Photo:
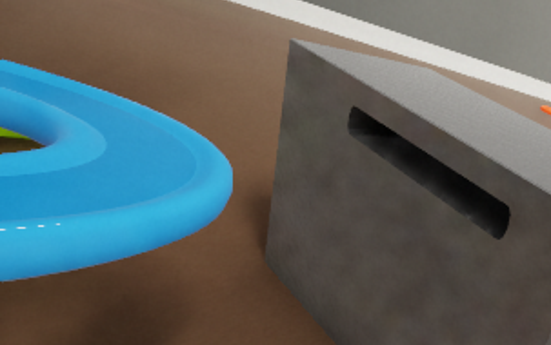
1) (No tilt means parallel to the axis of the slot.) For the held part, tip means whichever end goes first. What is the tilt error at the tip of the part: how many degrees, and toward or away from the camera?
3° away from the camera
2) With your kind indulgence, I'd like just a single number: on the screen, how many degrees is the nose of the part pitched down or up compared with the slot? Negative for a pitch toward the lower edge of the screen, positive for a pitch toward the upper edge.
-7°
